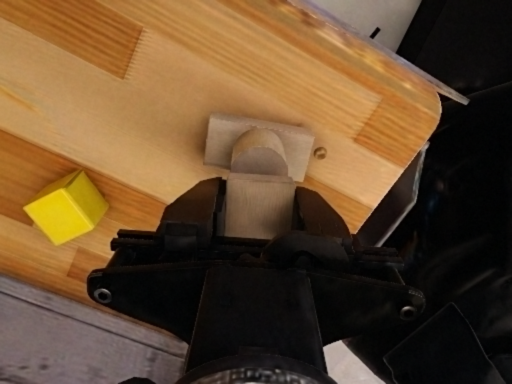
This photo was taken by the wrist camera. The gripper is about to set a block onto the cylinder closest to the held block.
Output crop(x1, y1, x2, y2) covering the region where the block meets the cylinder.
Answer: crop(180, 120, 320, 260)
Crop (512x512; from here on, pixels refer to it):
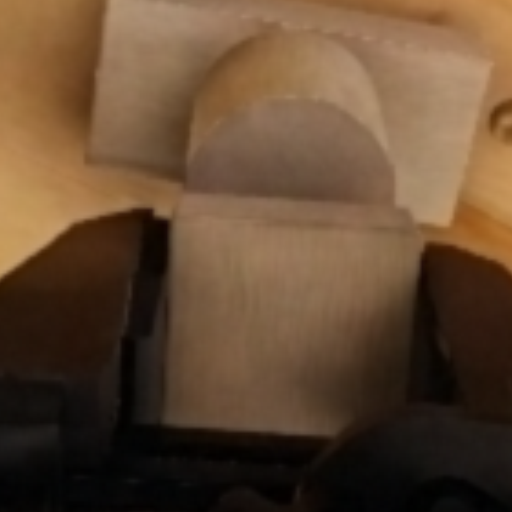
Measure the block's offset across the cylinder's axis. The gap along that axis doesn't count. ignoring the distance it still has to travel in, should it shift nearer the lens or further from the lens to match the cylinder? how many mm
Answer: nearer the lens, 9 mm
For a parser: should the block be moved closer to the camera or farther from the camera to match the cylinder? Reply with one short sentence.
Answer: It should be moved closer to the camera.
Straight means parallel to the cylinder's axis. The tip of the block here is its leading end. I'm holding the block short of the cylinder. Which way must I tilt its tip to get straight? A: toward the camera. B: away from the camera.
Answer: A
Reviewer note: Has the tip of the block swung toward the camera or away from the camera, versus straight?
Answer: The tip has swung 14° away from the camera.
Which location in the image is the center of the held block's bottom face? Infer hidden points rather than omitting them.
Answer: (286, 315)
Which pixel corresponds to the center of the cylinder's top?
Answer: (289, 196)
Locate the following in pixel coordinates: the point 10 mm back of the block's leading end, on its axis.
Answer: (287, 335)
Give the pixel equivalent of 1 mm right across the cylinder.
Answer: 7.3
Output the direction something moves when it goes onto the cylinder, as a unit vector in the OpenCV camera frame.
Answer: [-0.01, -0.44, 0.90]
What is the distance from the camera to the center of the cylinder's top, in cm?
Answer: 19.3 cm
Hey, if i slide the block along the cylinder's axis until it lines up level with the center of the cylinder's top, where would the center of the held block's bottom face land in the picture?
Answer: (285, 254)
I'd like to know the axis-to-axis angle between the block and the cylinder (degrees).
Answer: 14
